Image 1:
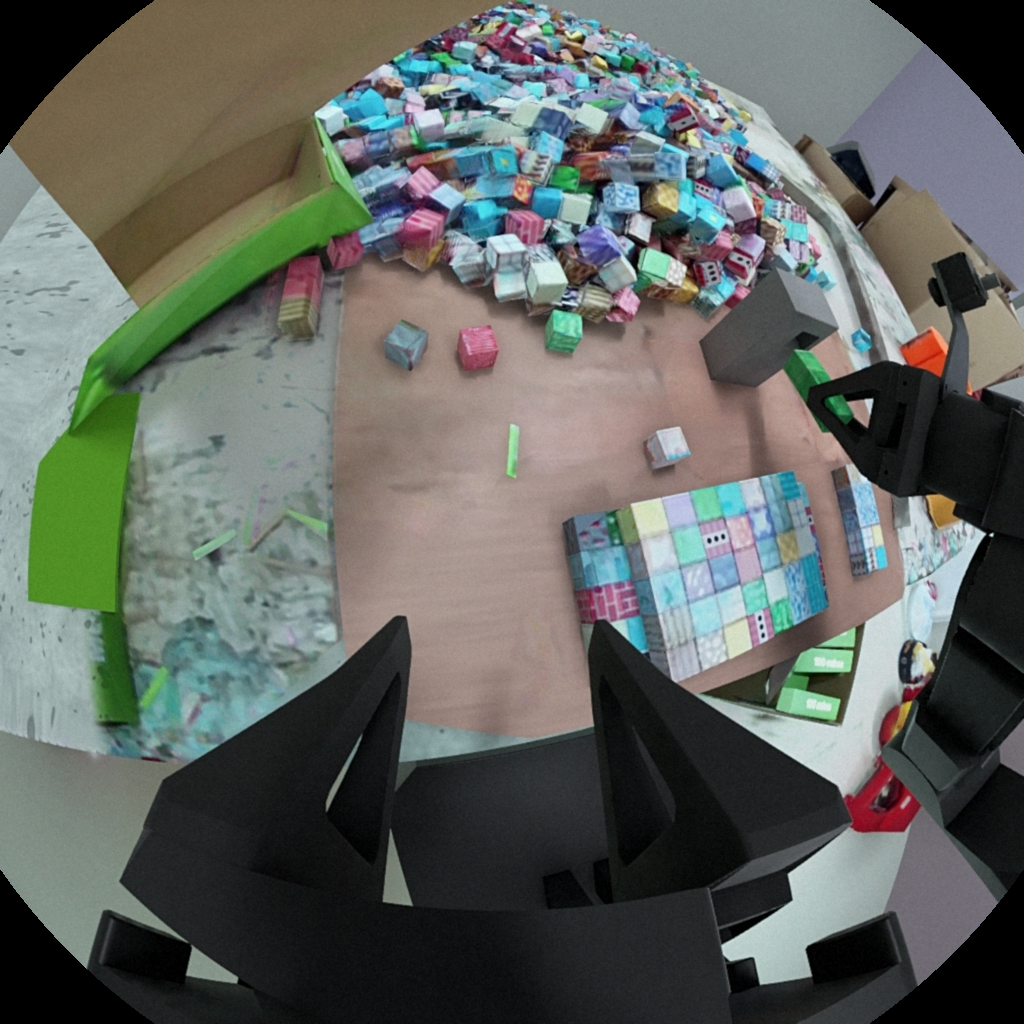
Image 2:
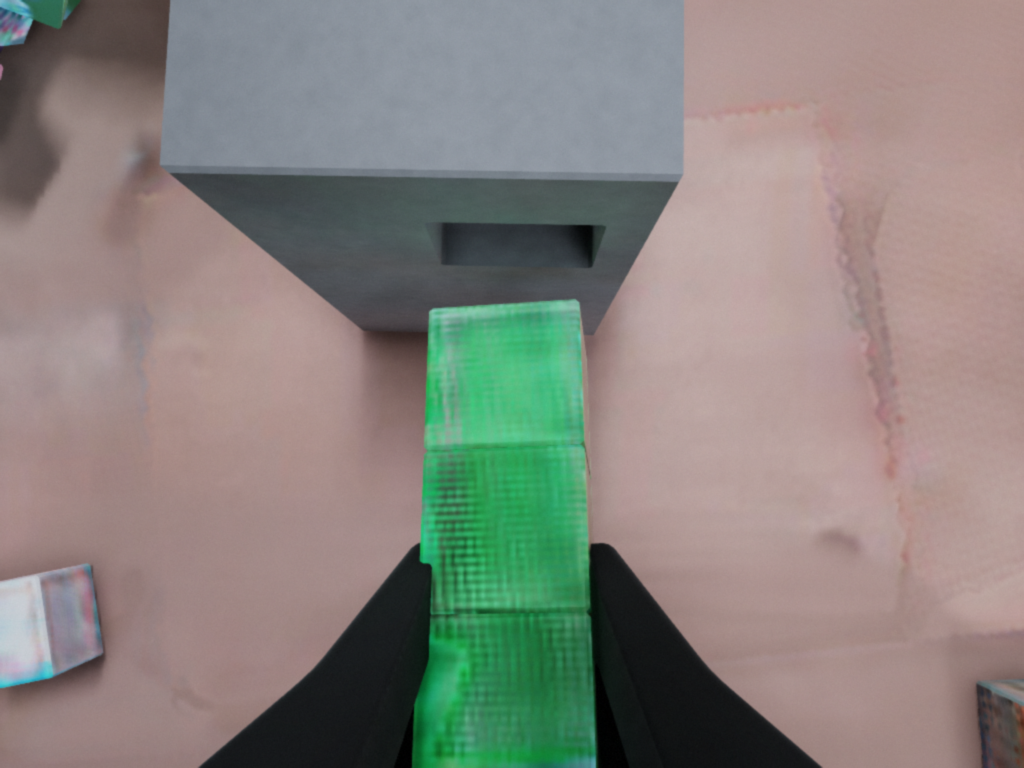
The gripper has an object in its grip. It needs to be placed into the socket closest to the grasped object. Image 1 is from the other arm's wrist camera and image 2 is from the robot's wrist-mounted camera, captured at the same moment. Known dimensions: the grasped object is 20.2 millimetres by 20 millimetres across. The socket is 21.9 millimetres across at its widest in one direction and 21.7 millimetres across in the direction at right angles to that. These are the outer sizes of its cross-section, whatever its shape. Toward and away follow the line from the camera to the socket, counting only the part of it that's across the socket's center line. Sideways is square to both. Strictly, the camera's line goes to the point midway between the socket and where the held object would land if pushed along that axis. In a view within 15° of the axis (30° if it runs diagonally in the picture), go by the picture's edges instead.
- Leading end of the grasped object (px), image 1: [797, 359]
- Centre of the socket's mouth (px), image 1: [802, 341]
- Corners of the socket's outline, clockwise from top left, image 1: [783, 345], [802, 331], [820, 337], [801, 351]
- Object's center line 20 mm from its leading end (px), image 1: [810, 379]
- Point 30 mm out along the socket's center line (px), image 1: [815, 377]
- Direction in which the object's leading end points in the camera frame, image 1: [-0.16, -0.87, 0.46]
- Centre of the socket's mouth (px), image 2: [515, 247]
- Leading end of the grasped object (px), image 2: [512, 333]
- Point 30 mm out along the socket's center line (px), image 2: [510, 474]
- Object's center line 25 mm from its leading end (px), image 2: [513, 504]
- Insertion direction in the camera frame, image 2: [0.02, -1.00, 0.09]
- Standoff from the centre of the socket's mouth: 10 mm
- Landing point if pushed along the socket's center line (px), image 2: [514, 265]
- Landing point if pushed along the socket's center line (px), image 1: [792, 348]

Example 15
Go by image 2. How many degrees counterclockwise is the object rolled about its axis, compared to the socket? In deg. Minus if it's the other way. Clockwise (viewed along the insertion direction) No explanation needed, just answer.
7

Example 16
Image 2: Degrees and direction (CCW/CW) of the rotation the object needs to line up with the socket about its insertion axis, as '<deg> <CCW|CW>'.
7 CW

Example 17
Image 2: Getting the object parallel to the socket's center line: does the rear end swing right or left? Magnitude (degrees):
1 degree left

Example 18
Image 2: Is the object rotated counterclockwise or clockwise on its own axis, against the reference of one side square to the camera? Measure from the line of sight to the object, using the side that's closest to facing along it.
Counterclockwise

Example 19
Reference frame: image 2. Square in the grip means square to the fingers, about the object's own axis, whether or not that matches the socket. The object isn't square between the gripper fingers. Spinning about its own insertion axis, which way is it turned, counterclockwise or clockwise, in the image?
counterclockwise

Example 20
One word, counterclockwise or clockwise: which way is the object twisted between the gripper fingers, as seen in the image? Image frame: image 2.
counterclockwise

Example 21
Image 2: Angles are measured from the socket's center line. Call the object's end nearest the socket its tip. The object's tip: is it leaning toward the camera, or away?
away

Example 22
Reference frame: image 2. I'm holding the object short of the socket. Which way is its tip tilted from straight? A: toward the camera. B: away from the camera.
B

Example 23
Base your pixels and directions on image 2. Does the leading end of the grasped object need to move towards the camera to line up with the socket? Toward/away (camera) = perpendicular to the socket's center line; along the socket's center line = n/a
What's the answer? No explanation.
Yes

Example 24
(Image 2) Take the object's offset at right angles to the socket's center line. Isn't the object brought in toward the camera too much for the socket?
No
